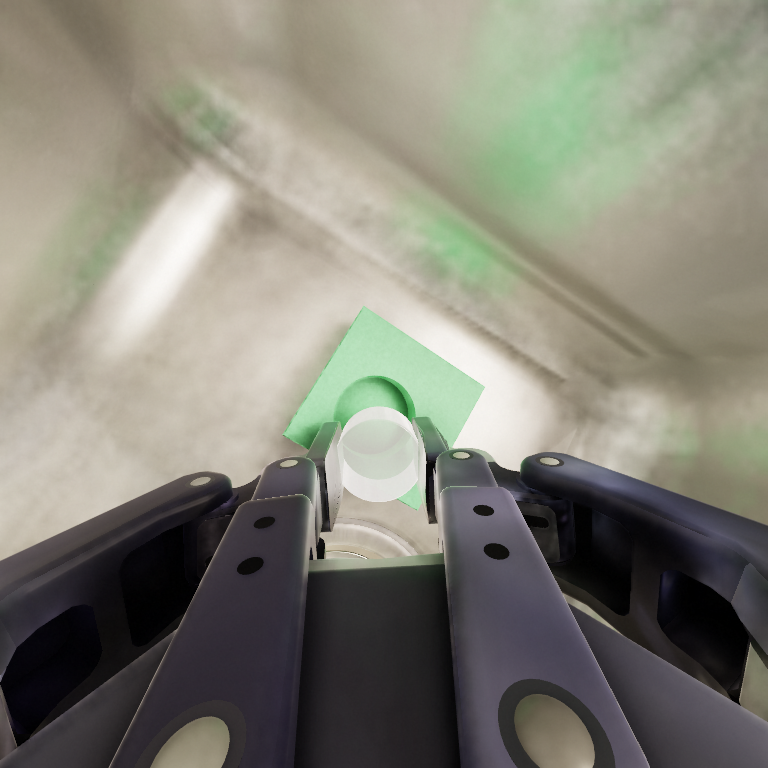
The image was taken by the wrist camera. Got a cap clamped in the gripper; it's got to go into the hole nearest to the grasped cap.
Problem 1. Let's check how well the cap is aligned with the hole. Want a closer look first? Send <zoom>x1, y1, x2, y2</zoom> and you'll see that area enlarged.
<zoom>260, 310, 490, 540</zoom>
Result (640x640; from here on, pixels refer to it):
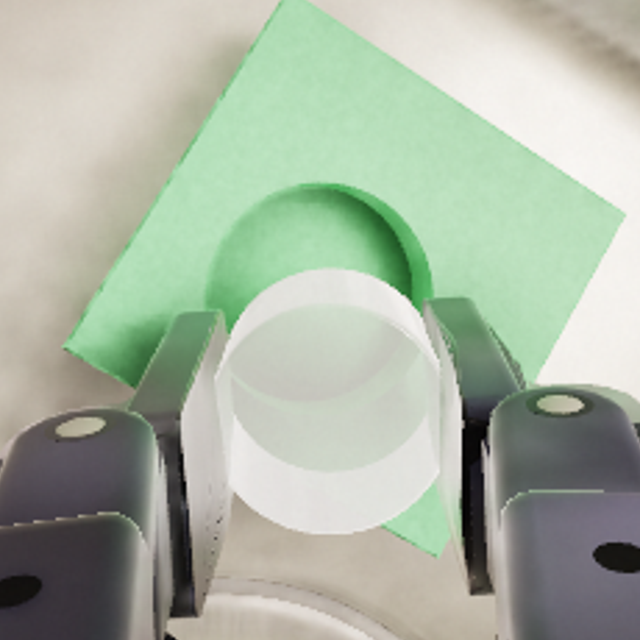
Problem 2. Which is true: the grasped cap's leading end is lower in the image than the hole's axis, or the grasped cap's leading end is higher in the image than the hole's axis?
Lower
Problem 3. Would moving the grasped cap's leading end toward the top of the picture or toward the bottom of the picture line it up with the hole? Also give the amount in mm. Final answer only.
Up, 9.8 mm
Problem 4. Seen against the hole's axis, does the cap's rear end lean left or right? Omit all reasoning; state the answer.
Left
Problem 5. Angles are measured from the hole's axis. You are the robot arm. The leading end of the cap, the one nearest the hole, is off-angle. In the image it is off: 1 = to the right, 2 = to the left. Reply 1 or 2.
1
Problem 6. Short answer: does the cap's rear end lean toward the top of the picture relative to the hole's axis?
No
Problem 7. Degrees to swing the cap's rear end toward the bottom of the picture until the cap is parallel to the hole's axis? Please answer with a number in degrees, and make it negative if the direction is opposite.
-10.6
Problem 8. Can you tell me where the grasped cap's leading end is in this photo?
(330,372)
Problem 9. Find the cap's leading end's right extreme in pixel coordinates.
(436,375)
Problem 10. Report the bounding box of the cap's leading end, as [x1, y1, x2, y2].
[224, 269, 436, 471]
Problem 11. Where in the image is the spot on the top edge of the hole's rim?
(322,182)
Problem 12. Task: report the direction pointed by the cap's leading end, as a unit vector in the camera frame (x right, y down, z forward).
[-0.01, -0.16, 0.99]
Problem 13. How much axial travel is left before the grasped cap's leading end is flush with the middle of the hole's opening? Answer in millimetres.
Can't tell exactly when looking along the axis: about 0 to 7 mm. A look from the side would help.
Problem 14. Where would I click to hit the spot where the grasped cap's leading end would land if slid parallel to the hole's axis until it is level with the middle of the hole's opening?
(323,366)
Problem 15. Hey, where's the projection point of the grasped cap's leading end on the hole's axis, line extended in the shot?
(328,301)
